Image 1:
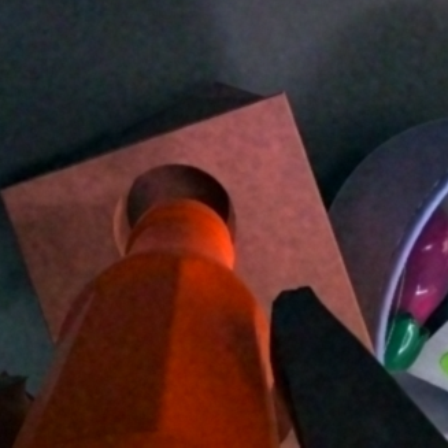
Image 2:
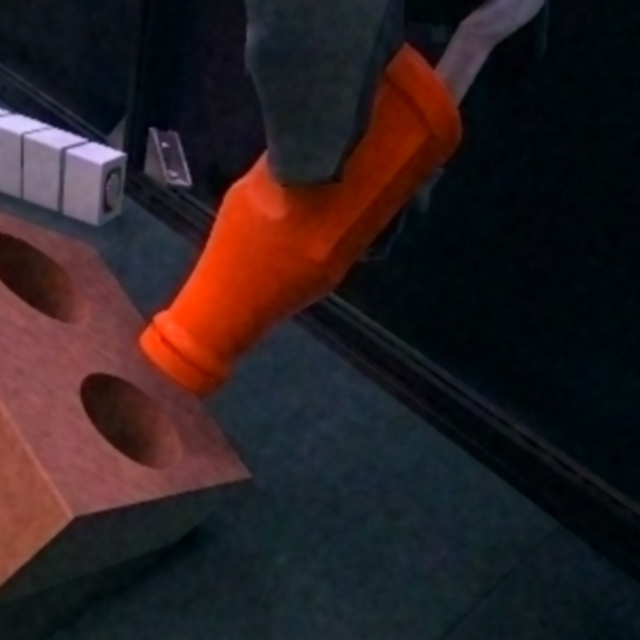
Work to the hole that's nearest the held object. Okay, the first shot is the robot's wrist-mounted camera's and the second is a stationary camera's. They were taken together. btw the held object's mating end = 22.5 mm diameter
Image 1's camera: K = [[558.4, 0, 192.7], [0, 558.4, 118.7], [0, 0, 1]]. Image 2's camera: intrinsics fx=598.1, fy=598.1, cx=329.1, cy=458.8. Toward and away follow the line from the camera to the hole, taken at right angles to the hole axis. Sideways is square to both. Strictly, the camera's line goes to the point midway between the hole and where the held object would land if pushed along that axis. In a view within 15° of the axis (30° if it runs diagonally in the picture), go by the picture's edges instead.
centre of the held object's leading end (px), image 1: (180, 244)
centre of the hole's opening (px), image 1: (174, 225)
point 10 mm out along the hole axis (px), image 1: (173, 233)
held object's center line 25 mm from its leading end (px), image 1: (171, 308)
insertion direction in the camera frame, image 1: [0.00, 0.00, 1.00]
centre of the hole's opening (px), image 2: (134, 420)
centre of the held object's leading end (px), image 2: (176, 369)
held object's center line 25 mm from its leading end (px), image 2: (249, 282)
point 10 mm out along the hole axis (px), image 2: (162, 393)
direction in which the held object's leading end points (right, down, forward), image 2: [-0.67, 0.71, 0.19]
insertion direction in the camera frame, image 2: [-0.75, 0.59, 0.31]
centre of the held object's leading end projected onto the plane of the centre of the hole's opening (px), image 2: (127, 416)
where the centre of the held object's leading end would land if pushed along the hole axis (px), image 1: (182, 228)
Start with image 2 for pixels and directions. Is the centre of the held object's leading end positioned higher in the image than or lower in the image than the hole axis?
higher
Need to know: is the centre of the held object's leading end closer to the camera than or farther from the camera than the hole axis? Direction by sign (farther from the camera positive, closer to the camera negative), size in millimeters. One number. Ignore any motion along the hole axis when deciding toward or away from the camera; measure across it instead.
-0.7
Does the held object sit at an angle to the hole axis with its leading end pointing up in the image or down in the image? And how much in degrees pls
6.1 degrees down
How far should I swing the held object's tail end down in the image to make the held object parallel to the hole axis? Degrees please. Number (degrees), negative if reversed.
6.1
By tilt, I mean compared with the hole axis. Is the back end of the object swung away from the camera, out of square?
Yes
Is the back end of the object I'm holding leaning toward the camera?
No.
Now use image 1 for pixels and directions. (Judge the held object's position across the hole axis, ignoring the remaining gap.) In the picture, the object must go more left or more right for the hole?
More left
